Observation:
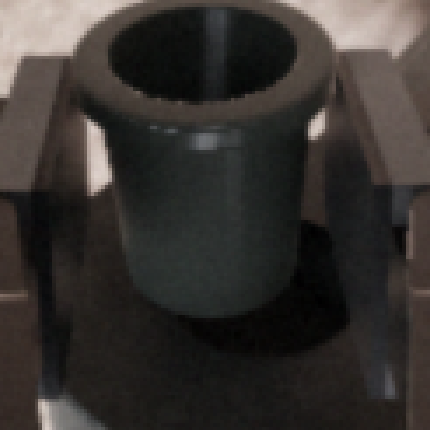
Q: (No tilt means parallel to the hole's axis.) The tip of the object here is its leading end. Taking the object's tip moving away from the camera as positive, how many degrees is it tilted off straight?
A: -5°

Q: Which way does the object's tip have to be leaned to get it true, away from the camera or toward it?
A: Away

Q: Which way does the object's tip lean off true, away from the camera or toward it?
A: Toward

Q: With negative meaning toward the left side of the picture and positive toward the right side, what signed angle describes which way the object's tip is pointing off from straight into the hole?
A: -2°

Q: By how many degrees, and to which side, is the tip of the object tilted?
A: 2° to the left

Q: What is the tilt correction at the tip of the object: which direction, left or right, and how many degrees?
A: Right, 2°

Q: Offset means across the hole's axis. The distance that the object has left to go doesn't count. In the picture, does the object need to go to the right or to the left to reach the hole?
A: It needs to go to the right.

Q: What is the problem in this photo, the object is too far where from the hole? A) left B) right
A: A

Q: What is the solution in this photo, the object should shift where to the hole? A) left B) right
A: B
